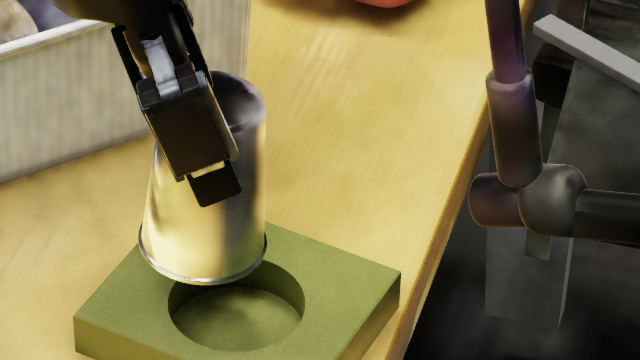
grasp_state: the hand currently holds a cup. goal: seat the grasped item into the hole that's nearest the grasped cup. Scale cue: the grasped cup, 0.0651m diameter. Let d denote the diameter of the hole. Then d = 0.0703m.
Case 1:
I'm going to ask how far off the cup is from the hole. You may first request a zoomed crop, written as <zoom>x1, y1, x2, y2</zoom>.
<zoom>20, 50, 330, 360</zoom>
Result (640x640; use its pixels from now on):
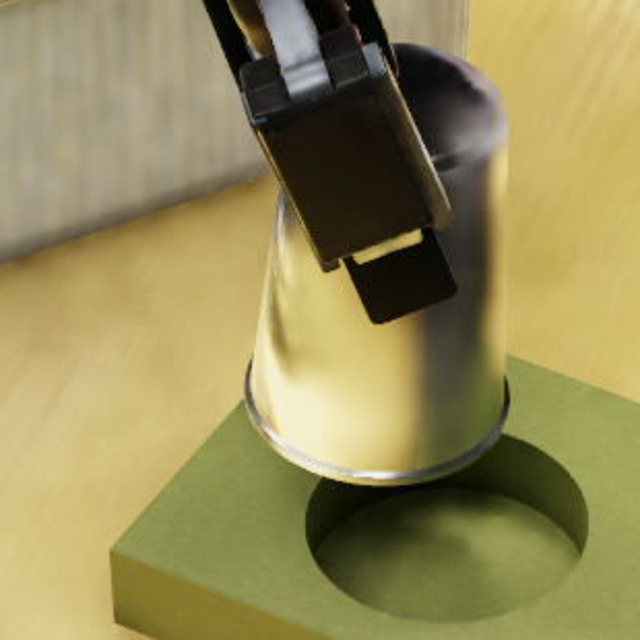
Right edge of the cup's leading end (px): [509, 401]
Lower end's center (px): [376, 395]
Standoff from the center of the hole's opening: 31.3 mm
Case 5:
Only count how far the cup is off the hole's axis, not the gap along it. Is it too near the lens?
No
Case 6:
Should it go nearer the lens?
Yes
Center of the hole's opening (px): [447, 522]
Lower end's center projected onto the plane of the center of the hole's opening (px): [378, 488]
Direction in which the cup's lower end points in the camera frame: [-0.10, 0.76, 0.64]
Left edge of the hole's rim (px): [304, 523]
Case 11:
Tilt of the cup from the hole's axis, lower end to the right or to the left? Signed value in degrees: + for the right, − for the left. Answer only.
-4
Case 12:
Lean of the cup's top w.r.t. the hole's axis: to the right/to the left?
Right
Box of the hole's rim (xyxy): [305, 425, 589, 623]
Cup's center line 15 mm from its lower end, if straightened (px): [376, 349]
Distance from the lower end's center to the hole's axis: 21.0 mm
